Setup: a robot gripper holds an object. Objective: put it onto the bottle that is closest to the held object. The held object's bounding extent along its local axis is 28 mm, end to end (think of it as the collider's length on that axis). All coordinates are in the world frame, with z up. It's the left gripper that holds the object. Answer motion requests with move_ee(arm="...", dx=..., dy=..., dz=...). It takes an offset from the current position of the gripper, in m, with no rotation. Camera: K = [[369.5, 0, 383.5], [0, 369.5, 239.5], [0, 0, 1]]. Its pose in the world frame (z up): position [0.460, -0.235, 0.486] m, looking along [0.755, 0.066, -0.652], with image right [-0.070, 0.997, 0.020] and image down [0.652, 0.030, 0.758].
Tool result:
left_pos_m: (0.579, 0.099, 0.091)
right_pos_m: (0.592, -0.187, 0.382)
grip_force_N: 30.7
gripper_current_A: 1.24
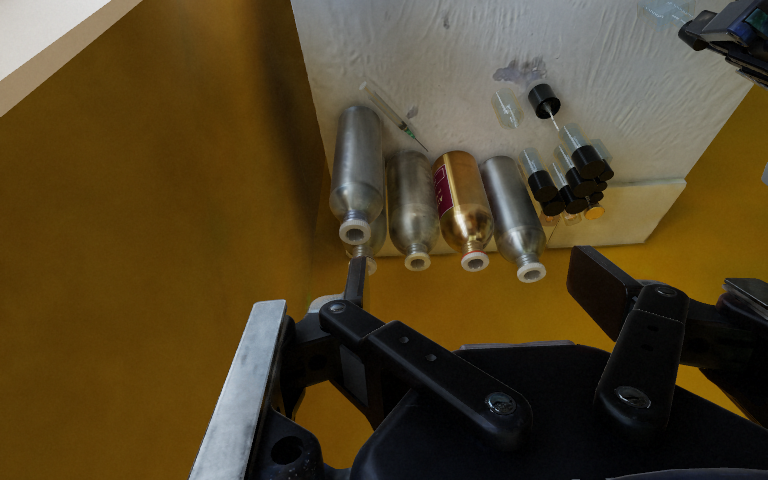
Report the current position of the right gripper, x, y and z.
(0.592, -0.187, 0.382)
